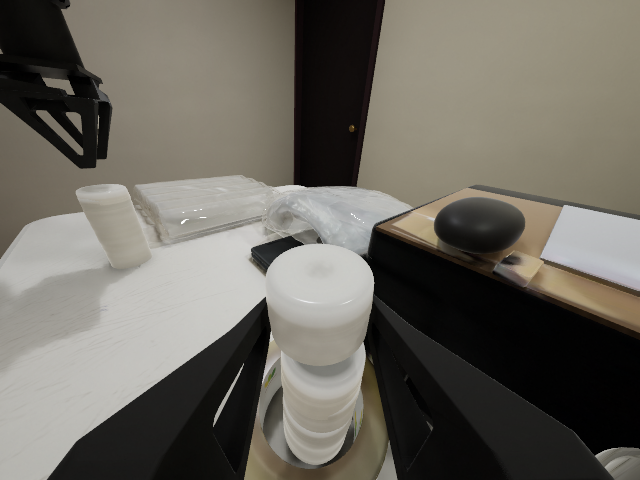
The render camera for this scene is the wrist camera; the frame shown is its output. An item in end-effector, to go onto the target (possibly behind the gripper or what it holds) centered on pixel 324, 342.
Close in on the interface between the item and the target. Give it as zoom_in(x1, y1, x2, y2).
zoom_in(190, 240, 380, 430)
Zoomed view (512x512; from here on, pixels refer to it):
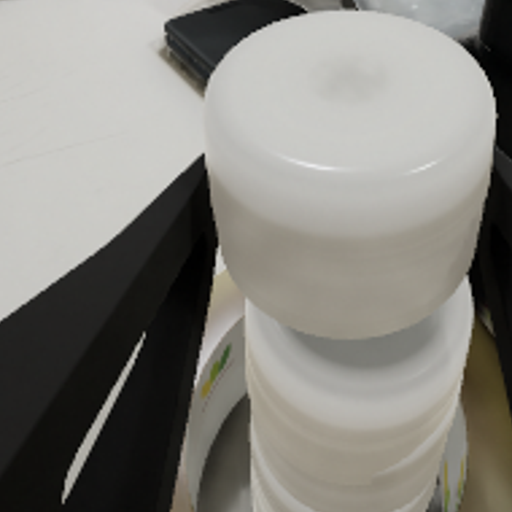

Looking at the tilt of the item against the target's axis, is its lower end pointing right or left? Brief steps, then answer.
Lower end at x=347, y=208
30 mm back along its center line: x=349, y=96
If it were straight, that would be at x=358, y=94
The difference has a component of 9.0 px left
At about 5.43 px/mm, that's 9.0 / 5.43 = 1.7 mm
Its top leans asin(1.7 / 30) = 3° that way, so its lower end points right
Answer: right

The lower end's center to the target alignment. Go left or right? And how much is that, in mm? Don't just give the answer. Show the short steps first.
Lower end at x=347, y=208, target at x=361, y=275
Gap along the axis ≈ 22.3 mm
Pushed straight on, it lands at x=341, y=275
Its miss has a component of 20.2 px left
Scale that way ≈ 4.35 px/mm
Offset = 20.2 / 4.35 = 4.6 mm
Answer: 4.6 mm right

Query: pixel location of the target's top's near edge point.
x=350, y=395

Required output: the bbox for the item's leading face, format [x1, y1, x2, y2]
[218, 121, 477, 338]

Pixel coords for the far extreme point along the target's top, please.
x=369, y=191

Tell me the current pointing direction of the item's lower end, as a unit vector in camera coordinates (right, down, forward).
[-0.01, 0.87, 0.49]

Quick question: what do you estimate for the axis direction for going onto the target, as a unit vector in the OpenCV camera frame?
[-0.07, 0.88, 0.47]

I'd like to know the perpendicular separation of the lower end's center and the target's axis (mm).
4.7
